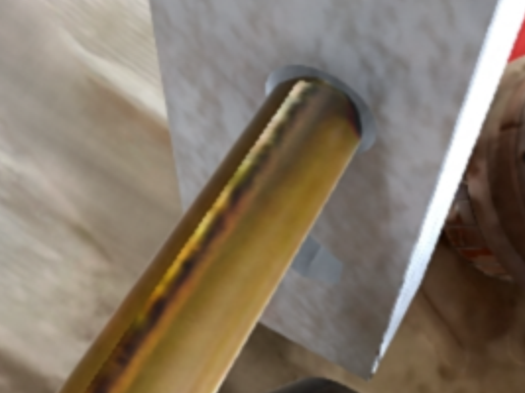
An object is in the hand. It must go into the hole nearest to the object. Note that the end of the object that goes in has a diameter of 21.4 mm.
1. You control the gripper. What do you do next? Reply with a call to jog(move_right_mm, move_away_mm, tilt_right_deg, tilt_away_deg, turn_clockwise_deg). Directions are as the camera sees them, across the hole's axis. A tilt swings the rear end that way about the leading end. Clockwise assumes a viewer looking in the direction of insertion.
jog(0.0, 5.2, 0, 0, 0)
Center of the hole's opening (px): [319, 111]
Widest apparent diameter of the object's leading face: 93 px
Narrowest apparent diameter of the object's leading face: 54 px
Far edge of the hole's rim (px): [300, 139]
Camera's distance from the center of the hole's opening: 16.6 cm
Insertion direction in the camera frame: [0.53, -0.72, 0.44]
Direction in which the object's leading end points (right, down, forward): [0.53, -0.72, 0.44]
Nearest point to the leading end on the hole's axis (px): [314, 119]
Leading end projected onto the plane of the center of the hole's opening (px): [327, 99]
